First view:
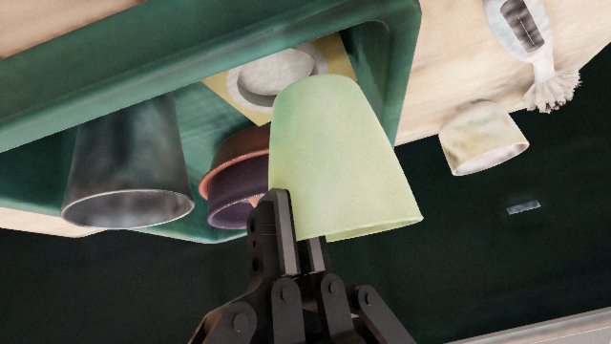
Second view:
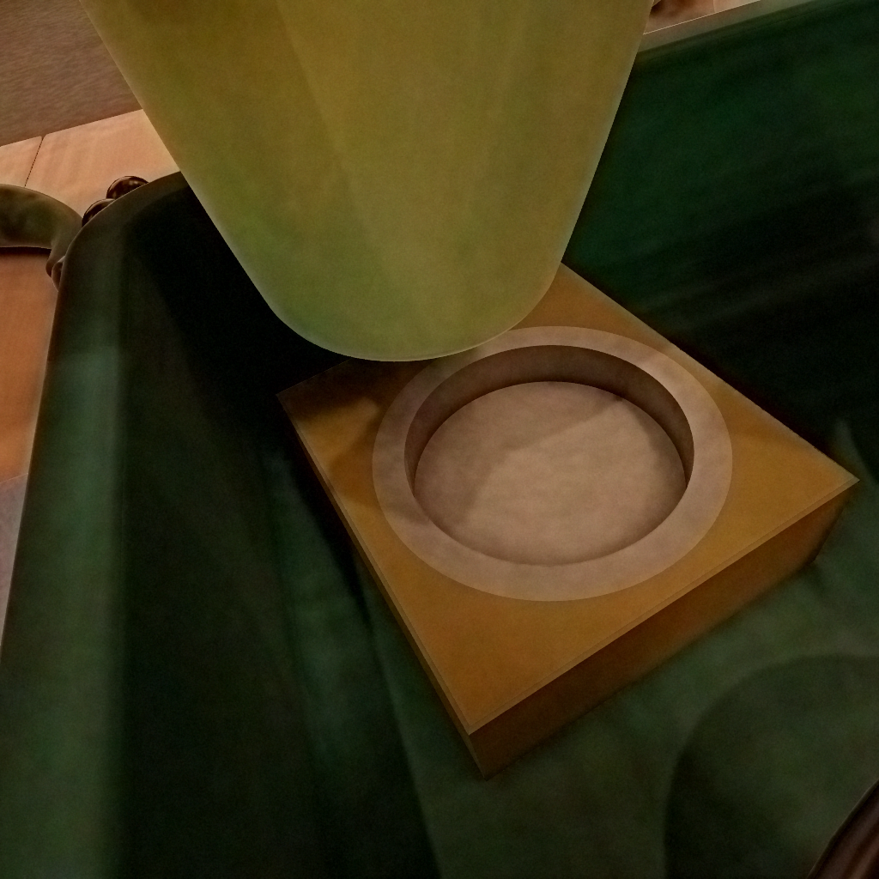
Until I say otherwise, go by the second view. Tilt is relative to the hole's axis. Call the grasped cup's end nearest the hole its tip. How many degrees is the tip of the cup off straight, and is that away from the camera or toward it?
3°, away from the camera
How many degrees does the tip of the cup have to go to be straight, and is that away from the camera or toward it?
3°, toward the camera
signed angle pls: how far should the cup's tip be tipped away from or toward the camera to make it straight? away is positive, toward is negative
-3°
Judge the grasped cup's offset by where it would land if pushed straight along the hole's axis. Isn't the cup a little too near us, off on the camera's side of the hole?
No
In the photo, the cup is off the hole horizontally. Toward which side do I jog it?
The right side
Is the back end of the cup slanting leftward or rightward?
It slants rightward.
